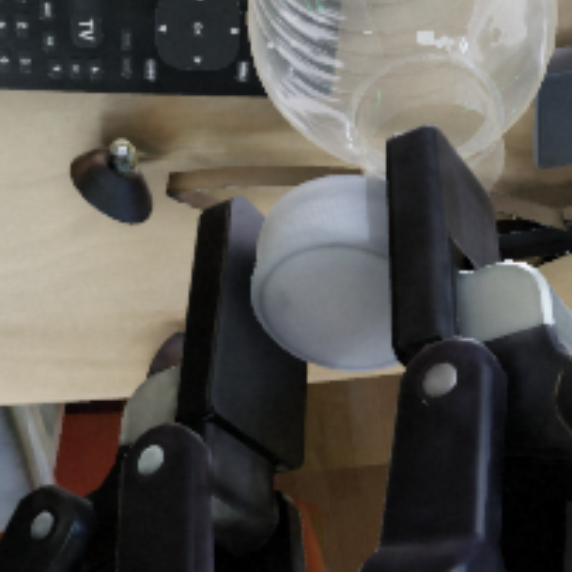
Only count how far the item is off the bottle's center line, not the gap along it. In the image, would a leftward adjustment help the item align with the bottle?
No
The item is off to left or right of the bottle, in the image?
Left
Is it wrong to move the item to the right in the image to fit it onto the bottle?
No
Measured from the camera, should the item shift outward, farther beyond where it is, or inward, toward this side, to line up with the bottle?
Outward
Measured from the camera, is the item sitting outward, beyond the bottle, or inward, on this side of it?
Inward
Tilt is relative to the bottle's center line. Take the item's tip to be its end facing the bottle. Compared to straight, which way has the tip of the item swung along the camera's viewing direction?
Away from the camera
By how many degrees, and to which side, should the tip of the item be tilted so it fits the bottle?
11° to the left
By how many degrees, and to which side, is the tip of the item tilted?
11° to the right
